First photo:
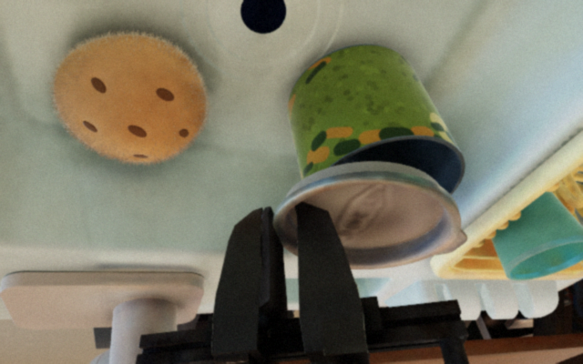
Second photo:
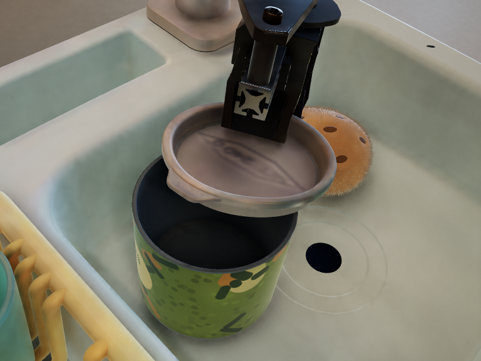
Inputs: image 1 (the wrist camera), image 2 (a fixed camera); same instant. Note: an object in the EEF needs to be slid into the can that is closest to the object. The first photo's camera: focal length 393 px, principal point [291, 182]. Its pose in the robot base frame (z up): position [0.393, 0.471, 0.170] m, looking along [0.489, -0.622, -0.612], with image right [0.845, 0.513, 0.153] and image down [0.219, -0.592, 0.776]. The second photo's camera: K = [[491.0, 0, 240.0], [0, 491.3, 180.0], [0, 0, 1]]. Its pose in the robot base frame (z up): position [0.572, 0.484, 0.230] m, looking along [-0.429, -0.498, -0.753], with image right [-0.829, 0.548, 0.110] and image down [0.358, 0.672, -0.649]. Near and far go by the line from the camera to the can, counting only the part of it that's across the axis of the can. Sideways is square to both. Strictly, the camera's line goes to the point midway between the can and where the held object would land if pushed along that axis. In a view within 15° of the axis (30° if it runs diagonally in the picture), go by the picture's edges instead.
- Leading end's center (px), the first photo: [363, 210]
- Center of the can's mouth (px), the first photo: [385, 192]
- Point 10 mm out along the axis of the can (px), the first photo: [393, 213]
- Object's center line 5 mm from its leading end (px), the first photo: [364, 222]
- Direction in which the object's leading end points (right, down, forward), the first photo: [0.04, -0.81, 0.59]
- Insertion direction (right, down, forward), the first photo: [-0.15, -0.78, 0.61]
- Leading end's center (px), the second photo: [246, 166]
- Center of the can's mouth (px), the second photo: [216, 200]
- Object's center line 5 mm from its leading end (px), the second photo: [248, 155]
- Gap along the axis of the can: 10.4 mm
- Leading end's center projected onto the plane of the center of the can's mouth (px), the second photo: [243, 183]
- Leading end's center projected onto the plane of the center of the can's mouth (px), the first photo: [356, 188]
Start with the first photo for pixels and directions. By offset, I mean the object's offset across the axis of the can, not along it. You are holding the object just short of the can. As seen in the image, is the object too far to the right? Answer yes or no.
No
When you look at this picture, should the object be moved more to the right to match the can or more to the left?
right
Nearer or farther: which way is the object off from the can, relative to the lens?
Nearer
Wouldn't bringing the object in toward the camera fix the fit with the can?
No
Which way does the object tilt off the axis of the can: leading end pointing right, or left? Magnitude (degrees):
Right, 11°
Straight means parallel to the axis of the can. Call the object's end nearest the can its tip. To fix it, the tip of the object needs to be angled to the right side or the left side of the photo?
It needs to be angled to the left side.
